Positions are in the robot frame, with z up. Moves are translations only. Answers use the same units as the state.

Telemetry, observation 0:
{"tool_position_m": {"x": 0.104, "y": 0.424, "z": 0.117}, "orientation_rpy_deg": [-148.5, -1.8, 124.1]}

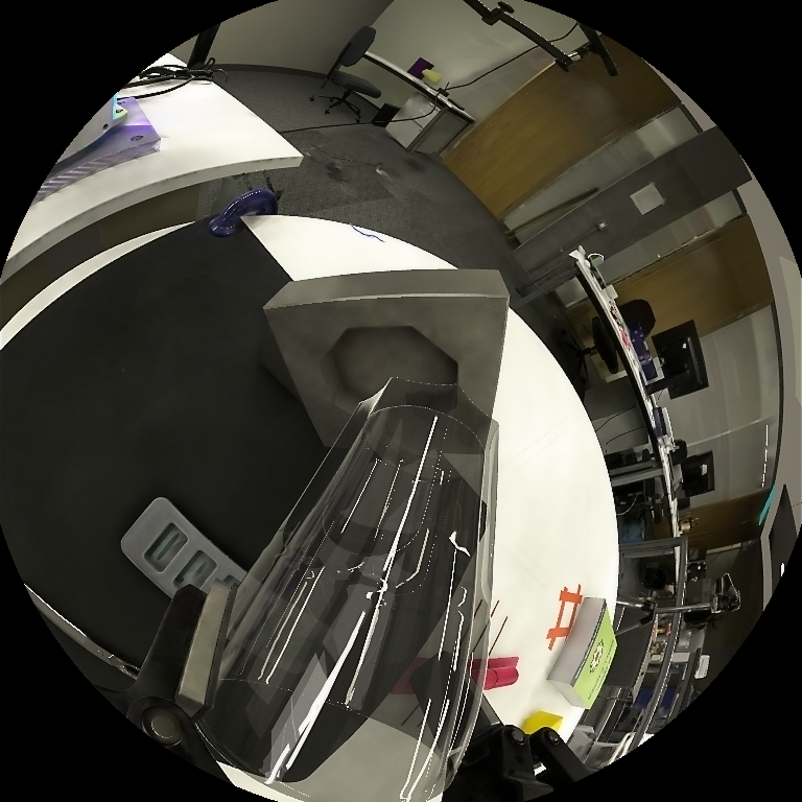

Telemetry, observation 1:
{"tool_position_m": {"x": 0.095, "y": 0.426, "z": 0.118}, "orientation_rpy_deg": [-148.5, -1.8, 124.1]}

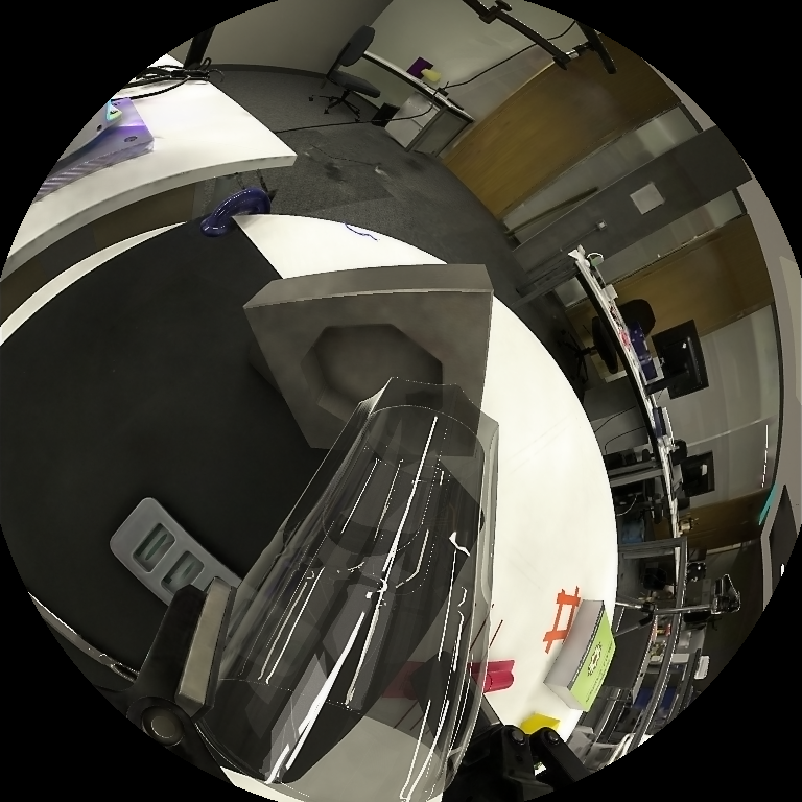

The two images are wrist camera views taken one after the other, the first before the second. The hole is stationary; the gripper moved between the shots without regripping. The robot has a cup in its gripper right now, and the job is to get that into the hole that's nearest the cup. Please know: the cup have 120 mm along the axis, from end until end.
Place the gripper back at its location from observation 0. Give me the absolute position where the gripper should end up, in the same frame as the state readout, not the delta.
{"x": 0.104, "y": 0.424, "z": 0.117}
